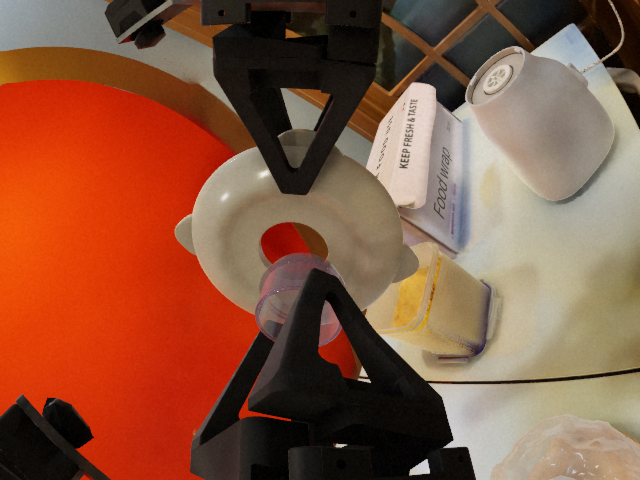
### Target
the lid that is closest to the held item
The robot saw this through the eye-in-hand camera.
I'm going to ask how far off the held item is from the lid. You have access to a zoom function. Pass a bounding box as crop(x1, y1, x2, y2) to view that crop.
crop(130, 80, 450, 400)
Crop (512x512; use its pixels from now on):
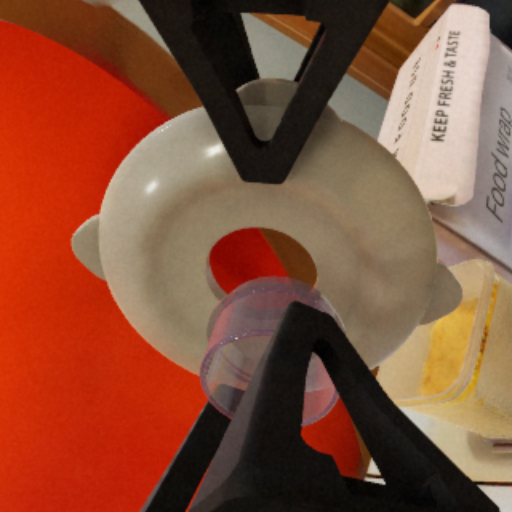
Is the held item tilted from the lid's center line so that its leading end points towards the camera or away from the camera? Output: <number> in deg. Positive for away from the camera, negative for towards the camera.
1
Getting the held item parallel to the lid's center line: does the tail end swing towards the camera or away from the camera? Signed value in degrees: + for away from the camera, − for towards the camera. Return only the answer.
1
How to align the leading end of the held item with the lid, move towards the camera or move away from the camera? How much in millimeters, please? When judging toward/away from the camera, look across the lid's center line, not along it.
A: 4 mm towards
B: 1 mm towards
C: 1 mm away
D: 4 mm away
D
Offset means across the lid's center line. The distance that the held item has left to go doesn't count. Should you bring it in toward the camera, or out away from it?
Out away from it
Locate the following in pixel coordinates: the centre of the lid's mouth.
[258, 286]
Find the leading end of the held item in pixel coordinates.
[278, 324]
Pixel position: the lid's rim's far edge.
[243, 367]
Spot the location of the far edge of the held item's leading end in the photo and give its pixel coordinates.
[269, 365]
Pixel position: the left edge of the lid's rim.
[144, 261]
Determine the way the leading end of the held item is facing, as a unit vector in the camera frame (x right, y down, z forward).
[0.06, -0.53, 0.85]
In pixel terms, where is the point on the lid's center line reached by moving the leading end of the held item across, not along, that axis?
[248, 327]
